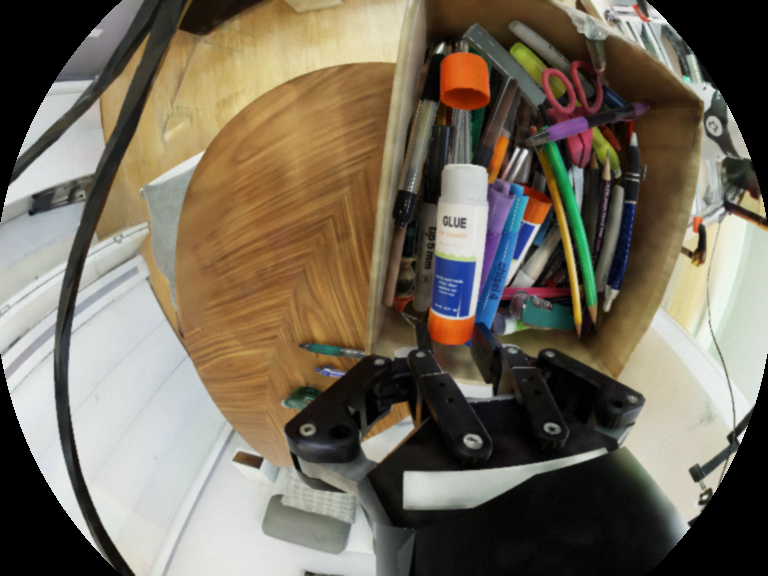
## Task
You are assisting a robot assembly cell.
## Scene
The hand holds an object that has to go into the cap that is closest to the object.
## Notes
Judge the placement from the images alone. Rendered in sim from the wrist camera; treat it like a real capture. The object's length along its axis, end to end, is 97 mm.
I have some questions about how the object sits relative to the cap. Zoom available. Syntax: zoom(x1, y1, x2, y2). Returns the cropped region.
zoom(250, 20, 610, 380)
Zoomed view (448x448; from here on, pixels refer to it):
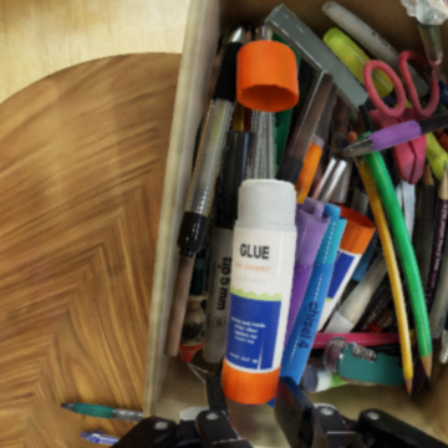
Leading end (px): [267, 182]
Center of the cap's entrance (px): [267, 98]
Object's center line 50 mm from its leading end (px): [261, 298]
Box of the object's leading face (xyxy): [241, 178, 294, 186]
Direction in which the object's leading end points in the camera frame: [0.01, -0.95, -0.32]
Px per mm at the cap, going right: 2.3
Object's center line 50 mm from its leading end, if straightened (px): [261, 300]
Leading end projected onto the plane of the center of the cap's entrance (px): [267, 99]
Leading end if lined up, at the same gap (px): [268, 182]
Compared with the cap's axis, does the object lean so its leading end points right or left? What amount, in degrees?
0°
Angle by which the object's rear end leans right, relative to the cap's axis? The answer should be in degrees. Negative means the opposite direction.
0
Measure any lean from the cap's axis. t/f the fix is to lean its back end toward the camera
true
